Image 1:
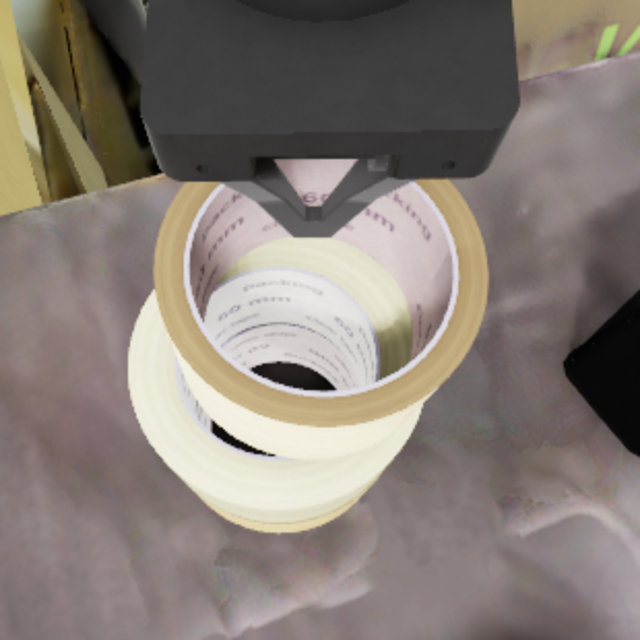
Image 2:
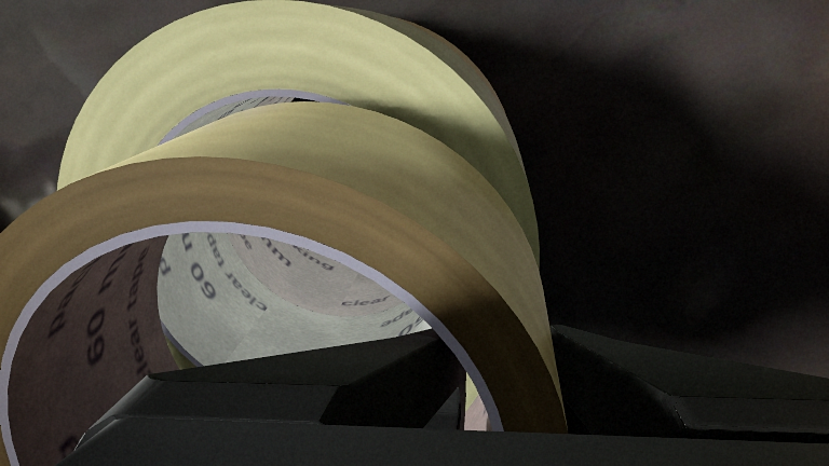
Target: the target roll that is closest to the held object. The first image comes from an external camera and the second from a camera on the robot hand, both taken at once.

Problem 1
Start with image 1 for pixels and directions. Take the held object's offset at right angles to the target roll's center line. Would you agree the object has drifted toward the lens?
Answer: No
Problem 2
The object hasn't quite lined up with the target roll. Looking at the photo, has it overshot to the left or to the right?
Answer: It has overshot to the right.
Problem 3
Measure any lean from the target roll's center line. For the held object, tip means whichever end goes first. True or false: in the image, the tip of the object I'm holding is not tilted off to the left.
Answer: False
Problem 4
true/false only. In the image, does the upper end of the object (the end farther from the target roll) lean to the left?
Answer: false
